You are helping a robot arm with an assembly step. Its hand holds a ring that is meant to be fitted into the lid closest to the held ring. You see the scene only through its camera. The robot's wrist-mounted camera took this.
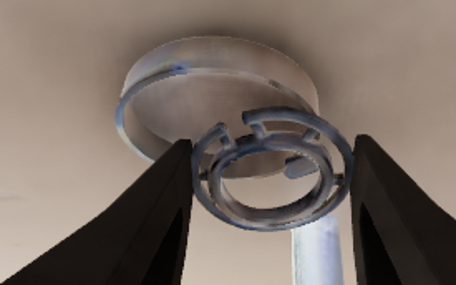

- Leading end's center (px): [269, 170]
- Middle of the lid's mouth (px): [219, 133]
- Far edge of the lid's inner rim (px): [219, 178]
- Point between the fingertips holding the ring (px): [272, 156]
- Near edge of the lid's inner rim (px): [219, 72]
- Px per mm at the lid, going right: 4.3
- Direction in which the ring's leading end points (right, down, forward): [-0.01, -0.58, 0.82]
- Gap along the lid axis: 7.2 mm
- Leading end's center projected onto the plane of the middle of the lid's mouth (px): [270, 143]
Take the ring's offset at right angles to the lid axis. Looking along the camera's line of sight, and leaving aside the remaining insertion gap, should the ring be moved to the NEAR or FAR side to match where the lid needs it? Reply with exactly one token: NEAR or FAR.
NEAR
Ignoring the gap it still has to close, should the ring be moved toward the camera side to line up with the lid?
Yes
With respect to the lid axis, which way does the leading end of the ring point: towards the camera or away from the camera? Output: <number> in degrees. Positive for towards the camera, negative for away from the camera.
-15
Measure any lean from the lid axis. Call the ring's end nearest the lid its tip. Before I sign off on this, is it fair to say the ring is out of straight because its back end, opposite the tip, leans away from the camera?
No
